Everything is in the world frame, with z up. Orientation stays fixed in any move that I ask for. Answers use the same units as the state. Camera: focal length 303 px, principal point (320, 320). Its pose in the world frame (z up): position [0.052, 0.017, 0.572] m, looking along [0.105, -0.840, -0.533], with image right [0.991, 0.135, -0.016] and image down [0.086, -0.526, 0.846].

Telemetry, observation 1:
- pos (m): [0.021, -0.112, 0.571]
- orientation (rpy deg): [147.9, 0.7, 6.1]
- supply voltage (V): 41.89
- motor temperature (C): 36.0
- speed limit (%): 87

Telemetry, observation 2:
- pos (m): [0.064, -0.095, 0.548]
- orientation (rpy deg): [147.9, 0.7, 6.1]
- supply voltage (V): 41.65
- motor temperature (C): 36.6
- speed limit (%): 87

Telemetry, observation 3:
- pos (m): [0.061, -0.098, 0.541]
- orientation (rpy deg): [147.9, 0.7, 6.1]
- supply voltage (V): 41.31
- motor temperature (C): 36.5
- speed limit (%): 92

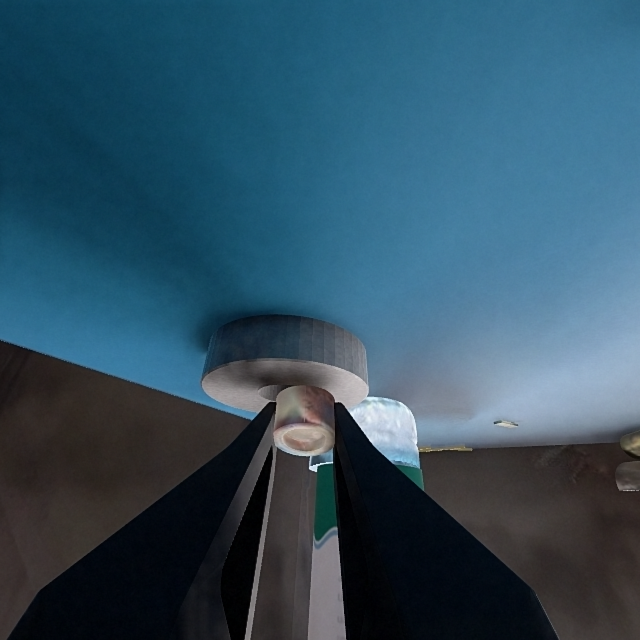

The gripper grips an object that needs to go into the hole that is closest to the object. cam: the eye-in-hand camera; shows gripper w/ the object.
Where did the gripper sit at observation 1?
[0.021, -0.112, 0.571]

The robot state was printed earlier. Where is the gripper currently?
[0.061, -0.098, 0.541]

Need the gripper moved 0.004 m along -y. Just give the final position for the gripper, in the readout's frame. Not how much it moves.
[0.061, -0.102, 0.541]
